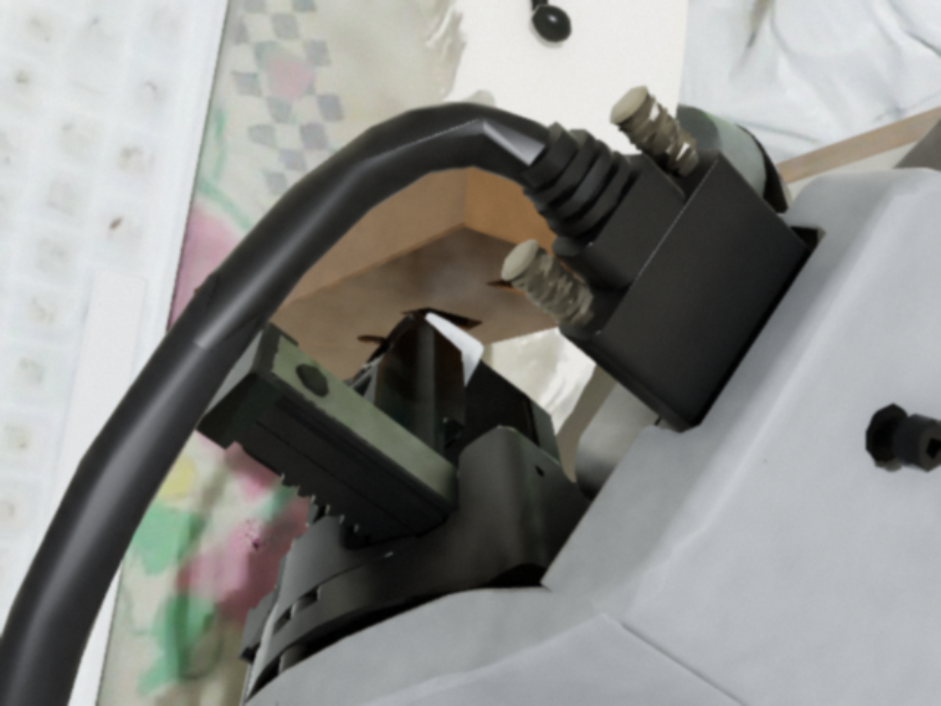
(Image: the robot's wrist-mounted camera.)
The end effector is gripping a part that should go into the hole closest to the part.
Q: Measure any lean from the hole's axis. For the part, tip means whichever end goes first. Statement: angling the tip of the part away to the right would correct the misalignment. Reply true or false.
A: false

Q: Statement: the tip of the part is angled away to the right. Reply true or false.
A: true

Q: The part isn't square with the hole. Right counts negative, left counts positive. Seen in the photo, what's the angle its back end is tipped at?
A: 19°

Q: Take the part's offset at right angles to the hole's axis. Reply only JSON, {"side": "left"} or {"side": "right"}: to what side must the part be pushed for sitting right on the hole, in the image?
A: {"side": "left"}

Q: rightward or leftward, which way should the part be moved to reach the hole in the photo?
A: leftward

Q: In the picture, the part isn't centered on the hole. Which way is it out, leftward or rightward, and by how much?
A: Rightward, 4 mm

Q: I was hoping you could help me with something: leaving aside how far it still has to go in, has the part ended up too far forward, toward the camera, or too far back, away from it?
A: forward

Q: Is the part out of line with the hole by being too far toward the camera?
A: Yes

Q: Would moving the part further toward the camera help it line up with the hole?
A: No

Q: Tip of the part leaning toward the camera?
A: No

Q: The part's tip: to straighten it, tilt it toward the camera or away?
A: Toward, by 3°.

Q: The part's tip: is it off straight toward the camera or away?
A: Away, by 3°.
